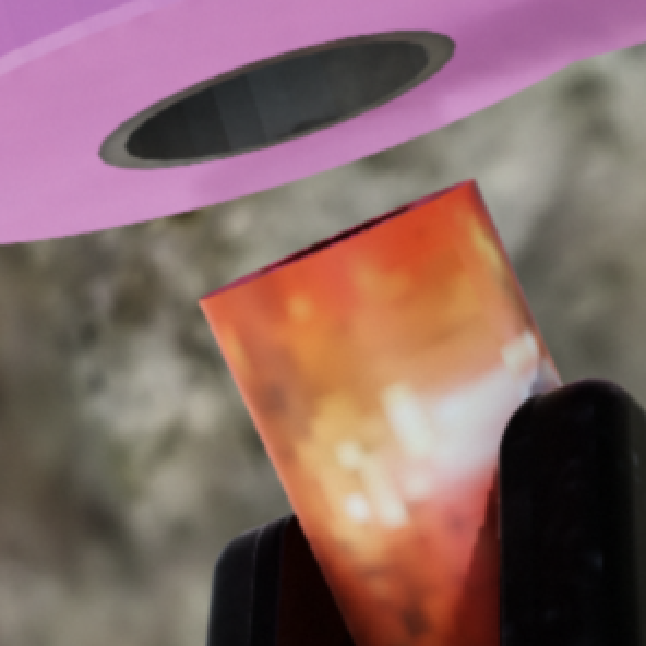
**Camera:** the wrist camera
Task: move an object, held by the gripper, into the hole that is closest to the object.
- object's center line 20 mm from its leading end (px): (465, 528)
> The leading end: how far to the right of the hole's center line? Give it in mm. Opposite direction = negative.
0.8
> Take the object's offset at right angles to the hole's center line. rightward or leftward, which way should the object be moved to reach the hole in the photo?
leftward
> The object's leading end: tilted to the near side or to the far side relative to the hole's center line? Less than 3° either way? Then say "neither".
near side
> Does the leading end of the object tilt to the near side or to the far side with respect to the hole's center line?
near side
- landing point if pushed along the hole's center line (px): (294, 106)
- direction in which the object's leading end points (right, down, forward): [-0.40, -0.92, -0.04]
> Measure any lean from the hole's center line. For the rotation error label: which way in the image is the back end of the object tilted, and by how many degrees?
Right, 5.6°
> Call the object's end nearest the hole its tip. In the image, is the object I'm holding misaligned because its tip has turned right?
No
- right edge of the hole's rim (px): (431, 55)
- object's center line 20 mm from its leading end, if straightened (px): (439, 547)
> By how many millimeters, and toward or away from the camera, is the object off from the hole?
1.8 mm away from the camera.
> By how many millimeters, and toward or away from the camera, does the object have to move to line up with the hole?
1.8 mm toward the camera.
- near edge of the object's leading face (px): (342, 242)
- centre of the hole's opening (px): (280, 103)
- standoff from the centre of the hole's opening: 8.9 mm
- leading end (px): (337, 238)
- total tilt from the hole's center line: 11.7°
